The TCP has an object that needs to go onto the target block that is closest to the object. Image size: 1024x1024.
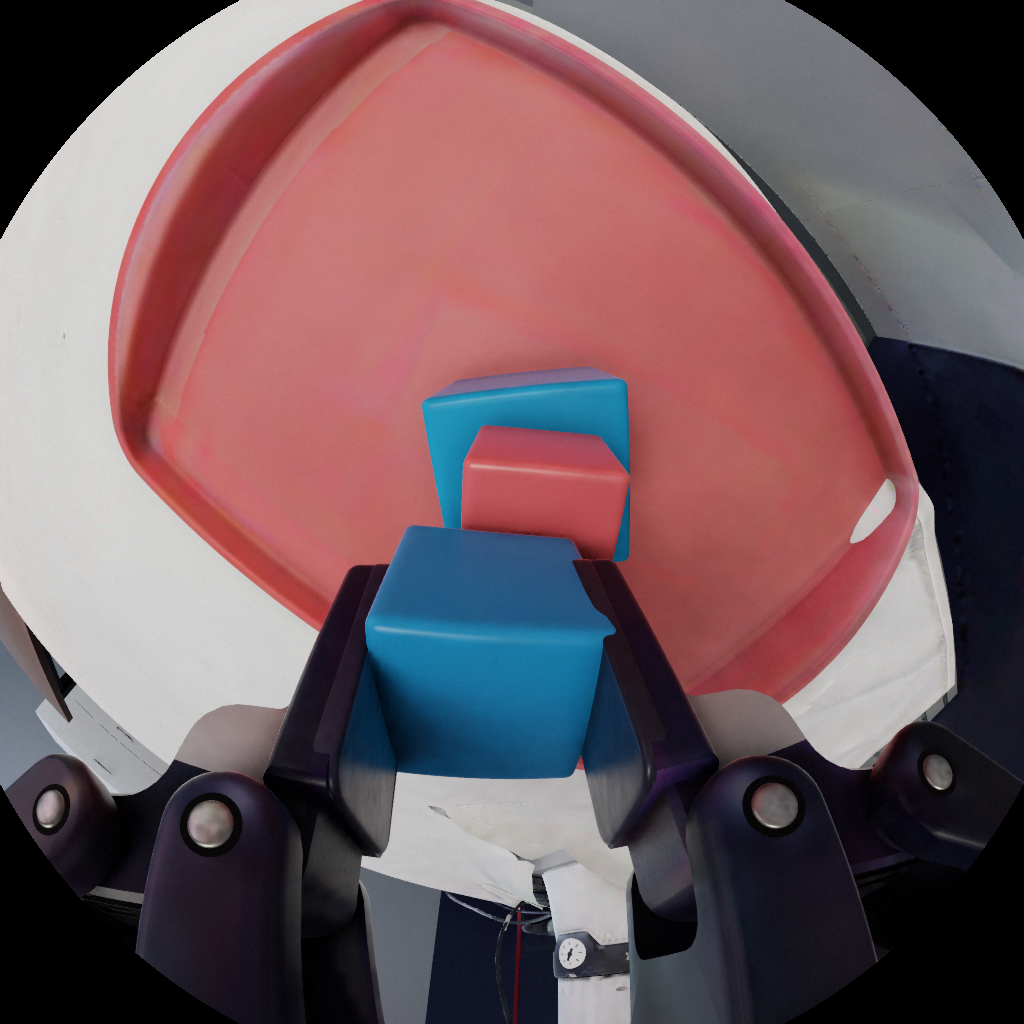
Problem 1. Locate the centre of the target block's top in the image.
[540, 542]

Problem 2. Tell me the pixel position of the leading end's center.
[483, 601]

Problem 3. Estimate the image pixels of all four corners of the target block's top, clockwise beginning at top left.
[462, 458], [633, 474], [602, 610], [458, 599]

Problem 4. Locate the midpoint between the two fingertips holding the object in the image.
[484, 614]

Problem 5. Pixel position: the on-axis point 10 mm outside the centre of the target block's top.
[542, 573]

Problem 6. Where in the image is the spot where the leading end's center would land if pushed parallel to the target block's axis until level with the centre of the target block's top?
[485, 587]

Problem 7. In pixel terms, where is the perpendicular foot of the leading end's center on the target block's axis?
[541, 555]

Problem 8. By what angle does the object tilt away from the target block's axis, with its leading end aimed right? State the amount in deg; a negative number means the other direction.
-6

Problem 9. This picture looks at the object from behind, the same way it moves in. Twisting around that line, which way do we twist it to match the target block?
Counterclockwise.

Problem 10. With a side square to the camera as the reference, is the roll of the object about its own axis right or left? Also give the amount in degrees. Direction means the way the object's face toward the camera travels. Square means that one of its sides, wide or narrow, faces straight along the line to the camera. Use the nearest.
Right, 6°

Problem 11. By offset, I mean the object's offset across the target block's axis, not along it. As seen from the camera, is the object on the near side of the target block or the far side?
far

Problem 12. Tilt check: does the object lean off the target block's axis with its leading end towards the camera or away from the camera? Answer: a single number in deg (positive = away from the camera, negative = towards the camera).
5
